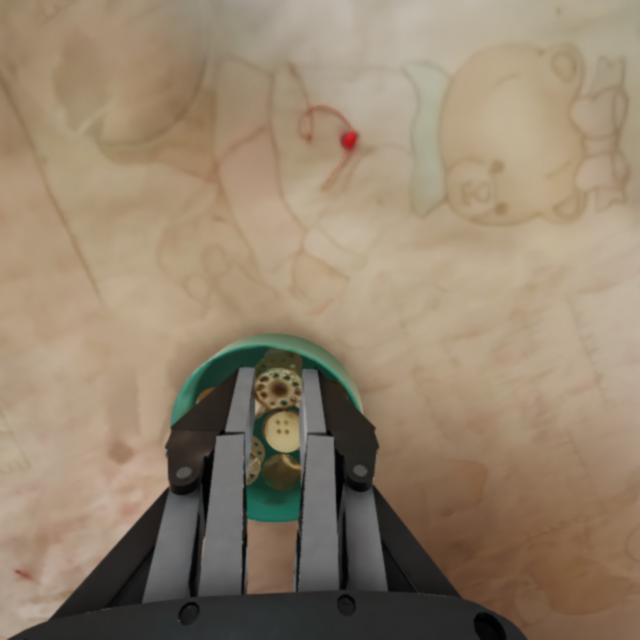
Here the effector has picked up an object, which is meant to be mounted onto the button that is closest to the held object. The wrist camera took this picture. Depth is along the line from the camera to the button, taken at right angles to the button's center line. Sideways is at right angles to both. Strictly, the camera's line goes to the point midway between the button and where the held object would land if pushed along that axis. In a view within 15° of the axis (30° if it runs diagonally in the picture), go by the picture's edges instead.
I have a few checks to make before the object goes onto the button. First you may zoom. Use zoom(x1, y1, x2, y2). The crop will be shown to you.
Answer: zoom(230, 320, 330, 420)
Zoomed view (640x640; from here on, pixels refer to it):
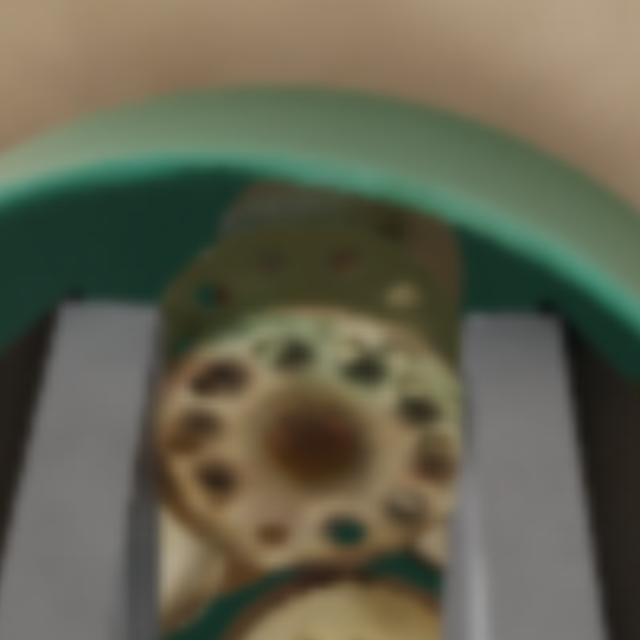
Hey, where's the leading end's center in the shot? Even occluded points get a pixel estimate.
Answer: x=308, y=348
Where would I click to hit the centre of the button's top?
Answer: x=334, y=281
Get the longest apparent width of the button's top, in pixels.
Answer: 254
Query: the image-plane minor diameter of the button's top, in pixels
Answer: 235
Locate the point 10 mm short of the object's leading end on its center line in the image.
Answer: x=304, y=440
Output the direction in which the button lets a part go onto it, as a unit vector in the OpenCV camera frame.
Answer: [0.05, -0.23, 0.97]
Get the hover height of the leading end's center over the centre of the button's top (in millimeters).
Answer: 7.9
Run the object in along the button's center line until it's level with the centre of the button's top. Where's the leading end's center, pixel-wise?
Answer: x=327, y=305
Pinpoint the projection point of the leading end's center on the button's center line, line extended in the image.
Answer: x=315, y=322
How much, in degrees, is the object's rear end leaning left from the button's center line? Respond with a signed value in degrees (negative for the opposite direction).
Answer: -13
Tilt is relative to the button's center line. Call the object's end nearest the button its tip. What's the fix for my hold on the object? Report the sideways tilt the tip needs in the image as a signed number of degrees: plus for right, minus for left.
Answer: 13°
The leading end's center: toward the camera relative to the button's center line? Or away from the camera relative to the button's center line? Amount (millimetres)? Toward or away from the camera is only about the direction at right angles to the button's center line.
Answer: 1.9 mm away
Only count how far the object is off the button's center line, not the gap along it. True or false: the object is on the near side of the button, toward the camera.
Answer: False
